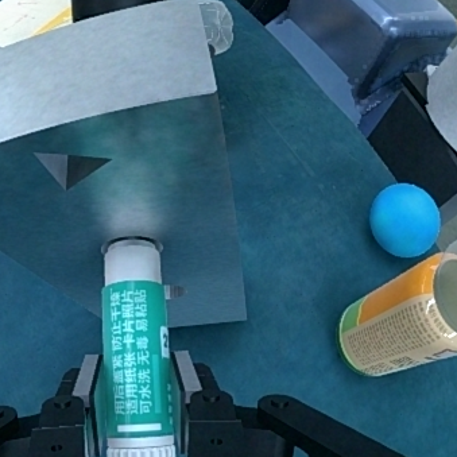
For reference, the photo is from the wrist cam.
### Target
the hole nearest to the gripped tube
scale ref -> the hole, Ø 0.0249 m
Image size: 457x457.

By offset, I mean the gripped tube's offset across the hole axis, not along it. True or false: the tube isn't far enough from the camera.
True
